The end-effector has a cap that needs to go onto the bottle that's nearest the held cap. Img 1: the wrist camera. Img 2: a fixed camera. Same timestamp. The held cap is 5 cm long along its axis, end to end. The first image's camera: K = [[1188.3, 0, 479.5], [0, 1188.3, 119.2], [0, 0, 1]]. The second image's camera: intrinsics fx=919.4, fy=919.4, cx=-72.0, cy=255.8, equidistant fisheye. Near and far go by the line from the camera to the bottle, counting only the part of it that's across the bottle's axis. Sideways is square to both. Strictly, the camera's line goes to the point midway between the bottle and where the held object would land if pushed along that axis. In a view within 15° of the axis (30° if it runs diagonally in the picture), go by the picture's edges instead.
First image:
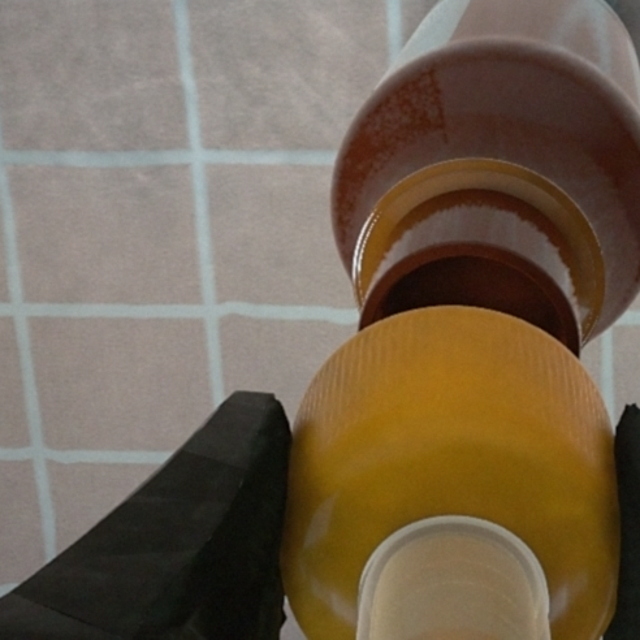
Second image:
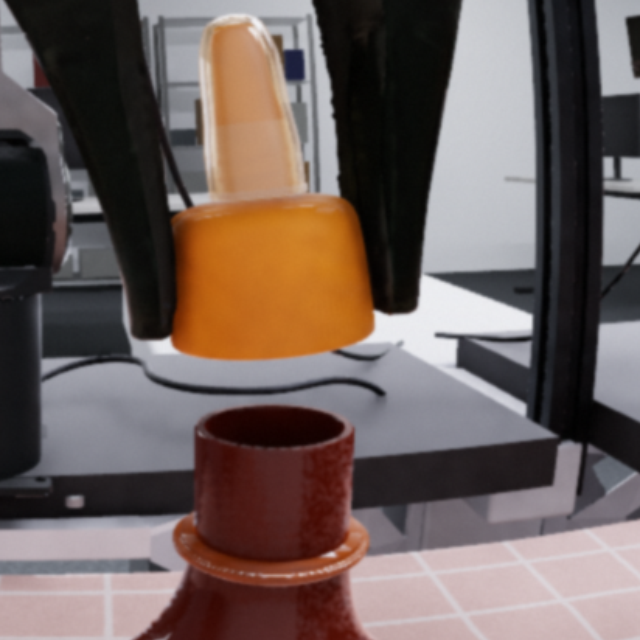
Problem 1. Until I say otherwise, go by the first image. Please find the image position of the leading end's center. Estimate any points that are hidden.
(452, 450)
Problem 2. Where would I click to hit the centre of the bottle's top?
(467, 347)
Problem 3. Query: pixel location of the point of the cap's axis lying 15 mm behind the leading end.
(449, 542)
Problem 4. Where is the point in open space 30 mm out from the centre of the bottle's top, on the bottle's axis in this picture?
(436, 503)
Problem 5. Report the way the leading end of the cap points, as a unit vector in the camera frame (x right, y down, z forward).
[0.00, -0.27, 0.96]
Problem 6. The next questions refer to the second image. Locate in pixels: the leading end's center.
(273, 337)
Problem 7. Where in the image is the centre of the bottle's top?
(274, 425)
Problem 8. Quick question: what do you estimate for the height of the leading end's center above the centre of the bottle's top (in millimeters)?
12.6
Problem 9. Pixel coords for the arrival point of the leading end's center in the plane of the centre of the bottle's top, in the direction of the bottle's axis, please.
(271, 415)
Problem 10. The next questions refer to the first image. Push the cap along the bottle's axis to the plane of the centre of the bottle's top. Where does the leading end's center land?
(464, 391)
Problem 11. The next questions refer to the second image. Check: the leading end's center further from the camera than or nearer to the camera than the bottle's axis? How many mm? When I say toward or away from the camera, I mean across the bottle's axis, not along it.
5.3 mm further
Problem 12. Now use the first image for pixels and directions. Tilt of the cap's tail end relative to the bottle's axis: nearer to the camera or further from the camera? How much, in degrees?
0°
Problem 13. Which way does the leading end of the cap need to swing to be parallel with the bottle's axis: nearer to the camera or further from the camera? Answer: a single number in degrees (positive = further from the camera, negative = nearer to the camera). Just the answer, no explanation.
0
